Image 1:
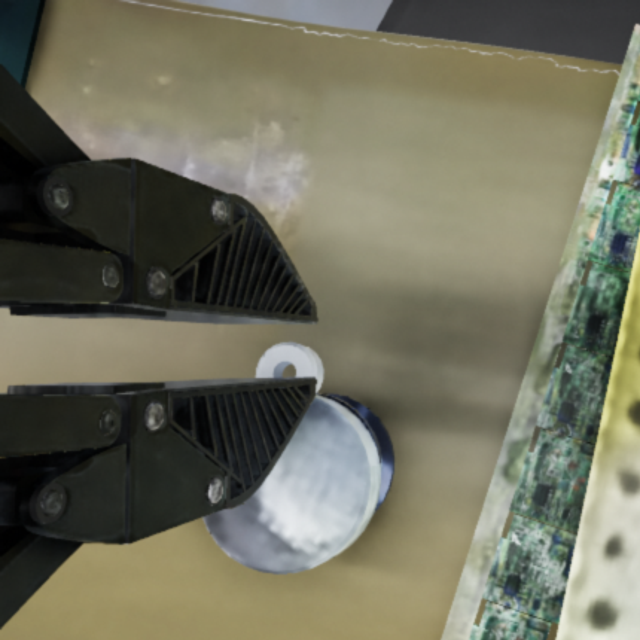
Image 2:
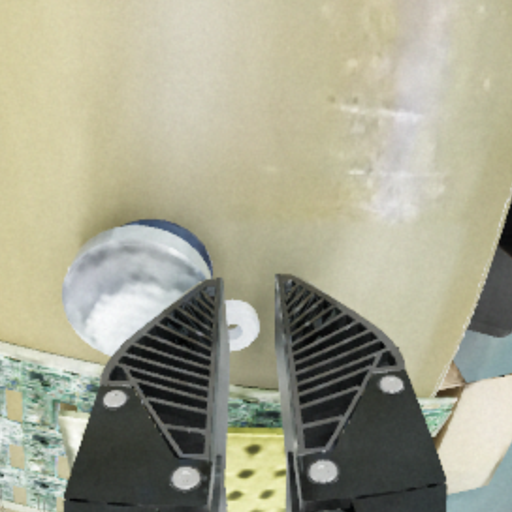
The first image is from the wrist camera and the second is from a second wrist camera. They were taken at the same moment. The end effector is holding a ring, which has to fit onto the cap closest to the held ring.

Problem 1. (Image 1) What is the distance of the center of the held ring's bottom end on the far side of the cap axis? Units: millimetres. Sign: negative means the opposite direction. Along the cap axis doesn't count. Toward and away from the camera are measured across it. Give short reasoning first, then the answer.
Image 1: leading end at (293, 375), cap at (281, 482)
Image 2: leading end at (230, 321), cap at (136, 308)
Let g be the gap along the axis, d the offset away from image 1's camera, and s the offset downward in image 1
s ≈ -27.1 mm
In image 1 it looks -6.9 mm out along the axis: 0.42 g + 0.9 d + 0.13 s = -6.9
In image 2 it looks -0.5 mm out along the axis: 0.6 g - 0.75 d + 0.28 s = -0.5
Solving: g = 4.5 mm, d = -5.9 mm
Final answer: -5.9
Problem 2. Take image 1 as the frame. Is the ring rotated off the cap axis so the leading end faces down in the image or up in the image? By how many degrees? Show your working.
Leading end at (293, 375)
10 mm back along its center line: (275, 370)
If it were straight, that would be at (275, 373)
The difference has a component of 2.5 px up in the image
At about 4.12 px/mm, that's 2.5 / 4.12 = 0.6 mm
Its tail end leans asin(0.6 / 10) = 3° that way, so its leading end points down in the image
Final answer: Down, 3°
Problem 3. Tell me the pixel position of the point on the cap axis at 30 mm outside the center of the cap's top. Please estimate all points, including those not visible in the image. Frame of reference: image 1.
(220, 495)
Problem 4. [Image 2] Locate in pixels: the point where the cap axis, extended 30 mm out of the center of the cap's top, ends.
(124, 377)
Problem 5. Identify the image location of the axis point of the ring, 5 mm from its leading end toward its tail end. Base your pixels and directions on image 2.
(232, 332)
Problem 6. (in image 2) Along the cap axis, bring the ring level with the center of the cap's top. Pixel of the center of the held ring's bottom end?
(229, 312)
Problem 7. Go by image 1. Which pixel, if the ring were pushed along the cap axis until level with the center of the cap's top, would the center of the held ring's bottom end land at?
(301, 375)
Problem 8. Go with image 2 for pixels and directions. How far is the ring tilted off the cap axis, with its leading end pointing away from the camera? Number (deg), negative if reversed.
1
